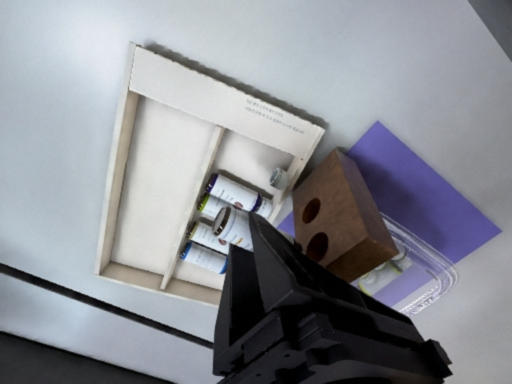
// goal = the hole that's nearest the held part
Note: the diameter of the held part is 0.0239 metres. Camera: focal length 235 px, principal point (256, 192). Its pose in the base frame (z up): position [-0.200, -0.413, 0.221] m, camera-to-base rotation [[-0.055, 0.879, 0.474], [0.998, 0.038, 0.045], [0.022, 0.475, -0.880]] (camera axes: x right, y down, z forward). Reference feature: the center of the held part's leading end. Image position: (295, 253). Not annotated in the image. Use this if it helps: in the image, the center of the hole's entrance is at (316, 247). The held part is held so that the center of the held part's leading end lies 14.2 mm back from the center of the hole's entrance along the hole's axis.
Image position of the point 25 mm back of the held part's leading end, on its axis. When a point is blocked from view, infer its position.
(270, 242)

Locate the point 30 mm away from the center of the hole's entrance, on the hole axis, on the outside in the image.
(286, 233)

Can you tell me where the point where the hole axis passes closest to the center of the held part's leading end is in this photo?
(302, 240)

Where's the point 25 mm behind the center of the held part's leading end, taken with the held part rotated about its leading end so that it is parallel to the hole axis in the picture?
(269, 241)

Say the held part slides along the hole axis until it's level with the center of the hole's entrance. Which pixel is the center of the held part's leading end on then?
(309, 259)

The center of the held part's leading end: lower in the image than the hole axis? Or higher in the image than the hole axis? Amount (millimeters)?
12 mm lower

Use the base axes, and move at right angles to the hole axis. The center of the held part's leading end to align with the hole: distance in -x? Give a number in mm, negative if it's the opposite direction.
10

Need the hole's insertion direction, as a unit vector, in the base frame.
[0.47, 0.88, 0.00]

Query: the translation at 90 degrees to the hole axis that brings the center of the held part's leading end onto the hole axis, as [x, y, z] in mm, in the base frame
[-10.1, 5.4, -3.5]

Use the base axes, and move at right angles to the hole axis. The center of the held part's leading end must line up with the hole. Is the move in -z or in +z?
-z

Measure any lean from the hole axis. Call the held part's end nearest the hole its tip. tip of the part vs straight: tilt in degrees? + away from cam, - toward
+5°

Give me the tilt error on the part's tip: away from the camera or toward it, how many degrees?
Away from the camera, 5°

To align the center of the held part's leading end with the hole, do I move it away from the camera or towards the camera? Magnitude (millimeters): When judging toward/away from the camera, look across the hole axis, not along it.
3 mm towards

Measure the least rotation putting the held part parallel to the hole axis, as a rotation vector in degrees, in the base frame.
[4, -2, 2]

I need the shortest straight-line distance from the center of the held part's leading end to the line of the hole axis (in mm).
12
